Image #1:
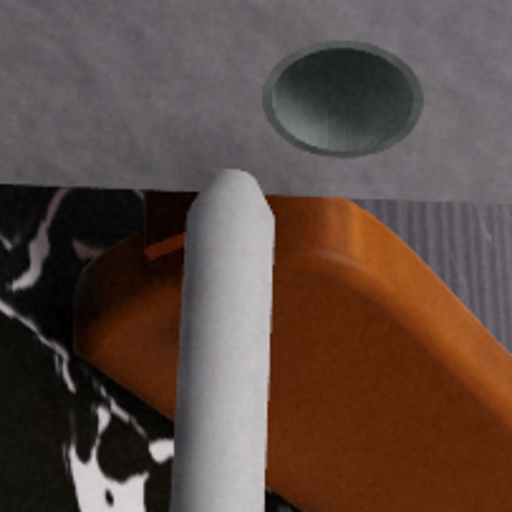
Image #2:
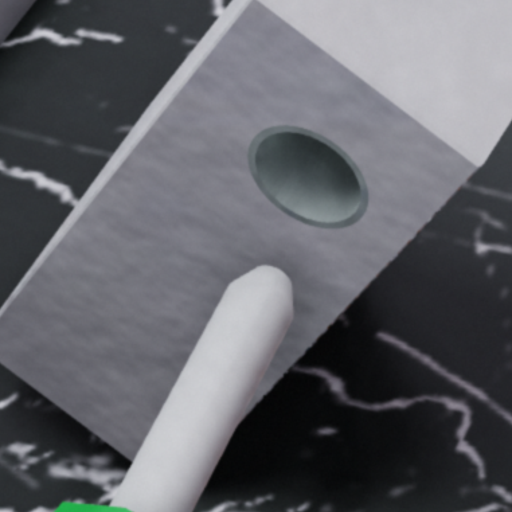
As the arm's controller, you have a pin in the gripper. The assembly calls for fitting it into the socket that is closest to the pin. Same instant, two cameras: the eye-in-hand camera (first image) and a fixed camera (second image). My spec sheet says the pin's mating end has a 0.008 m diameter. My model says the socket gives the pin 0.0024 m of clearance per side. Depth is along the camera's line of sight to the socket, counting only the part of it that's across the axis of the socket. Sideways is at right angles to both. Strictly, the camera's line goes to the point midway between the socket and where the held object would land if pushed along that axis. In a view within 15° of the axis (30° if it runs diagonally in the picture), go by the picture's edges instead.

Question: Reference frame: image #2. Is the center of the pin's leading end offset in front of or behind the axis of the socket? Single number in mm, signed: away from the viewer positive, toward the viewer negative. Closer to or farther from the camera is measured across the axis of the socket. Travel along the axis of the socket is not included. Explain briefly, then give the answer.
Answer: Image #2: leading end at [273, 278], socket at [307, 177]
Image #1: leading end at [232, 182], socket at [342, 101]
Let g be the gap along the axis, d the offset away from image #2's camera, and s the offset to the right in image #2
s ≈ 3.1 mm
In image #2 it looks 11.4 mm out along the axis: 0.77 g + 0.64 d = 11.4
In image #1 it looks -9.9 mm across the axis (right is positive): -1.0 d + 0.07 s = -9.9
Solving: g = 6.4 mm, d = 10.1 mm
Answer: +10.1
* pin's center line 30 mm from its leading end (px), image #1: [218, 475]
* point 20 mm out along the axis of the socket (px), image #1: [336, 279]
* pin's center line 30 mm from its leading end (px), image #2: [168, 475]
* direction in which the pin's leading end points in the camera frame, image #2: [0.38, -0.68, 0.62]
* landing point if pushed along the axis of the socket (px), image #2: [298, 241]
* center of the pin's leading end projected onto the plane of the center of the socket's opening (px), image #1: [235, 127]
